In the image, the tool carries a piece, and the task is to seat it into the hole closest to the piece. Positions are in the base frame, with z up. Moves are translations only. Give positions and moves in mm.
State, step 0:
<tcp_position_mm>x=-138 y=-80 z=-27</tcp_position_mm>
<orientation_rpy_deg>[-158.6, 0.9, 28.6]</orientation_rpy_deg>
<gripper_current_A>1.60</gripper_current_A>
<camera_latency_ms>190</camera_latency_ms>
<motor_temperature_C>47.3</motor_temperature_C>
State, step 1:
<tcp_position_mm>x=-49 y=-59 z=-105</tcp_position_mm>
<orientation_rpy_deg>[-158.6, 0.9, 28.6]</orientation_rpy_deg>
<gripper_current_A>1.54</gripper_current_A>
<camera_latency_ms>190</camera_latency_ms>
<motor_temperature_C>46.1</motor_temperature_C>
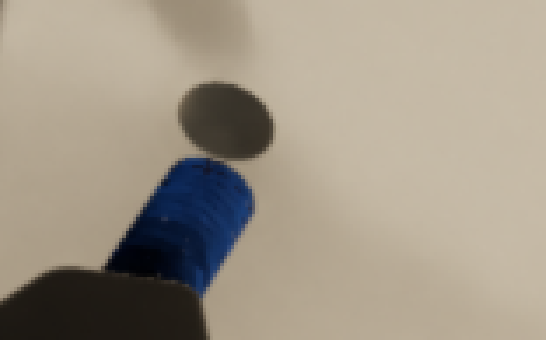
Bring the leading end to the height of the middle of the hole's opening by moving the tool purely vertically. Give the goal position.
x=-49 y=-59 z=-117
